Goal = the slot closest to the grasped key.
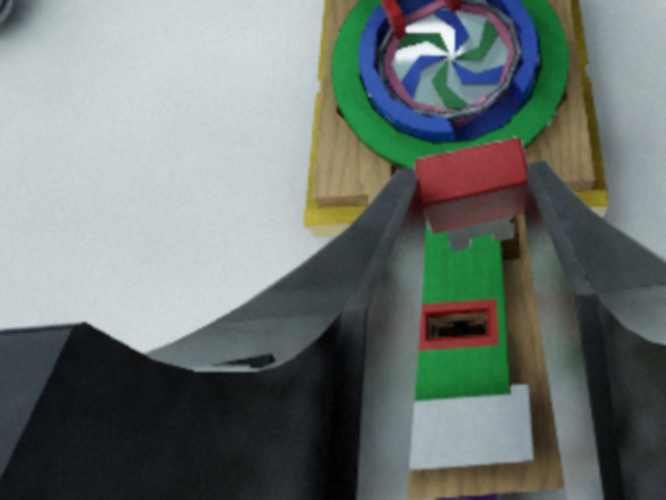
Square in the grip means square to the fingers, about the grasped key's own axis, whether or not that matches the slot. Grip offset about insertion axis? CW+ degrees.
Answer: -9.5°
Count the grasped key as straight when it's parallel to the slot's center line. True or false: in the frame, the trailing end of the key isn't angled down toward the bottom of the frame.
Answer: True
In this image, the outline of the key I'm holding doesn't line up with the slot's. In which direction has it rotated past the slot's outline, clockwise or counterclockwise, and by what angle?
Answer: Counterclockwise, 8.7°.
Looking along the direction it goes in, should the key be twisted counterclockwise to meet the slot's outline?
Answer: No.
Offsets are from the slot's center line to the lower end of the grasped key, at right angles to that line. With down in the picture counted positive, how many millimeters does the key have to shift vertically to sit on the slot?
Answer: 17 mm
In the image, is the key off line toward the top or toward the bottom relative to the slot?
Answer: Toward the top
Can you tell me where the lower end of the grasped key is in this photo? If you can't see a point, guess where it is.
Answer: [481, 239]
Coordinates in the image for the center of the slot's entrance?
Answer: [457, 324]
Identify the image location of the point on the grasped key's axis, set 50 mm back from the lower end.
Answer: [472, 173]
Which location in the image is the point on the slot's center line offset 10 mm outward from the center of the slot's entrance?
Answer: [455, 320]
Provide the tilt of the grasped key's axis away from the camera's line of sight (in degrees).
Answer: 14.3°
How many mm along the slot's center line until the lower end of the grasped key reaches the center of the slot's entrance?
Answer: Unclear from nearly end-on: probably 30 to 52 mm. A side view would help.
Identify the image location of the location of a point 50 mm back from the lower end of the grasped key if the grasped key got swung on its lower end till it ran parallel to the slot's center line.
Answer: [475, 184]
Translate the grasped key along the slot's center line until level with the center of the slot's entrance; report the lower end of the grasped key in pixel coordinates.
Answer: [484, 262]
